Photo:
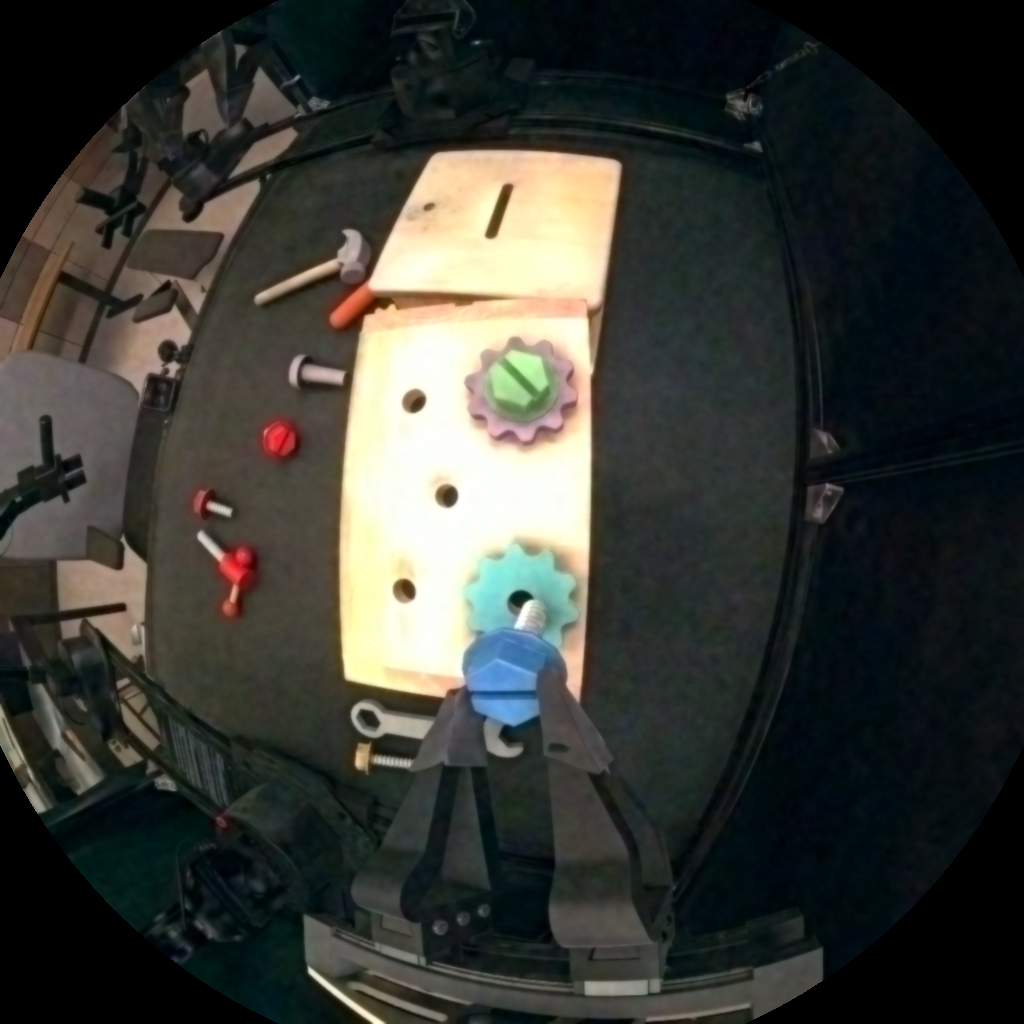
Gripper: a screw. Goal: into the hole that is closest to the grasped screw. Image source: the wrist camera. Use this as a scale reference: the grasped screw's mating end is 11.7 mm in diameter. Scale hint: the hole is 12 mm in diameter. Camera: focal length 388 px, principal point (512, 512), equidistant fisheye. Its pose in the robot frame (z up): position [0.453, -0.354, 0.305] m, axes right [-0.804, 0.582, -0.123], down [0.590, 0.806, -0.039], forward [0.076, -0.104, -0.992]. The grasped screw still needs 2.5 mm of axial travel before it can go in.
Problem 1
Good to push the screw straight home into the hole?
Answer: Not yet. Swing the screw's back end 5 degrees to the right and 15 degrees toward the top of the picture, pivoting on its leading end. Shift the screw 6.1 mm to the left and 2.2 mm toward the top of the picture. Then push it straight in.

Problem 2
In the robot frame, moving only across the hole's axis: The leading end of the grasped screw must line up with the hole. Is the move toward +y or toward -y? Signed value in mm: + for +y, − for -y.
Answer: -5.3

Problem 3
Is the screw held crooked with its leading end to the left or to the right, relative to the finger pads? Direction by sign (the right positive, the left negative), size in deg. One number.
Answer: -1

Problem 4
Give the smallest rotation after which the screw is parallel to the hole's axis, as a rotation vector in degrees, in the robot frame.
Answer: [9, -13, 0]

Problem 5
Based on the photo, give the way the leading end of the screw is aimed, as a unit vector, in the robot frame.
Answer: [-0.22, -0.16, -0.96]

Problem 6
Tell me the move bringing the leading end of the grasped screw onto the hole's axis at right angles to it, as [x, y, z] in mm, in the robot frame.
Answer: [3.6, -5.3, 0.0]

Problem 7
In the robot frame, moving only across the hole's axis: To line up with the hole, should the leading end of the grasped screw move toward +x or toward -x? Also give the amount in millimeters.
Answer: +x, 3.6 mm
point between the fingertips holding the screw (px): (508, 679)
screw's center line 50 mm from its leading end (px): (510, 678)
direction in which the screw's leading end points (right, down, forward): [0.21, -0.22, 0.95]
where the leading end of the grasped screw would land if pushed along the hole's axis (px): (534, 608)
